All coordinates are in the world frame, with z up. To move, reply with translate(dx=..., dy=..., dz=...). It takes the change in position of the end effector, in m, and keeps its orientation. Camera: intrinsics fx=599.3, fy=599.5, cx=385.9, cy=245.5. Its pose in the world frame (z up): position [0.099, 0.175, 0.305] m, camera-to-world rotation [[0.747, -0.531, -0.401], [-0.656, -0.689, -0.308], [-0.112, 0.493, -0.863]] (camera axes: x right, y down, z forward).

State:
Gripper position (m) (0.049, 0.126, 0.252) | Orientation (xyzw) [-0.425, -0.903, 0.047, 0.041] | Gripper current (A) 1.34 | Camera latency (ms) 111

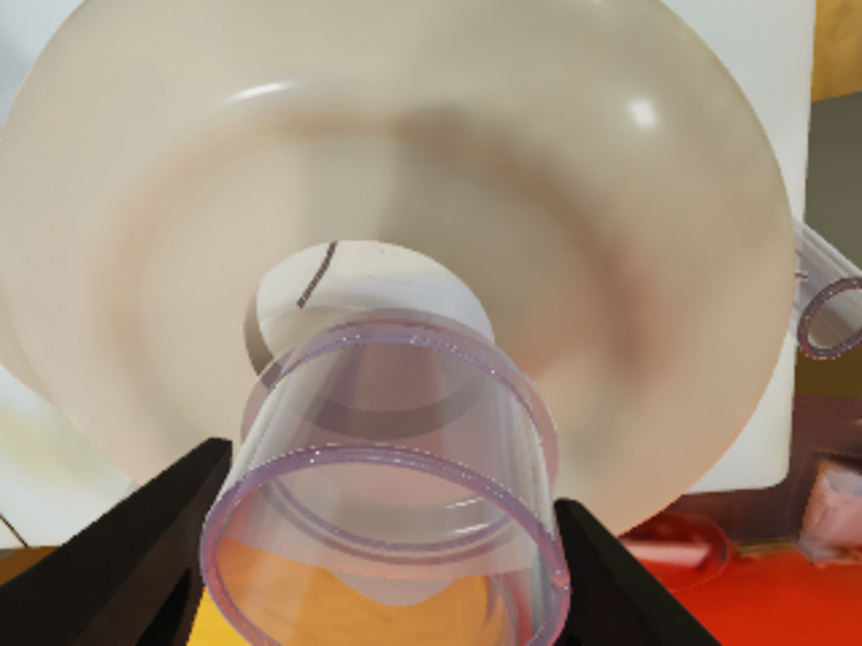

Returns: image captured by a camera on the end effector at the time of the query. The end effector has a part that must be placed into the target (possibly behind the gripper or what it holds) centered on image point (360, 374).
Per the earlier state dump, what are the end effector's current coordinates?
(0.049, 0.126, 0.252)
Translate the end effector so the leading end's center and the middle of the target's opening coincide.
translate(dx=-0.005, dy=0.006, dz=-0.007)
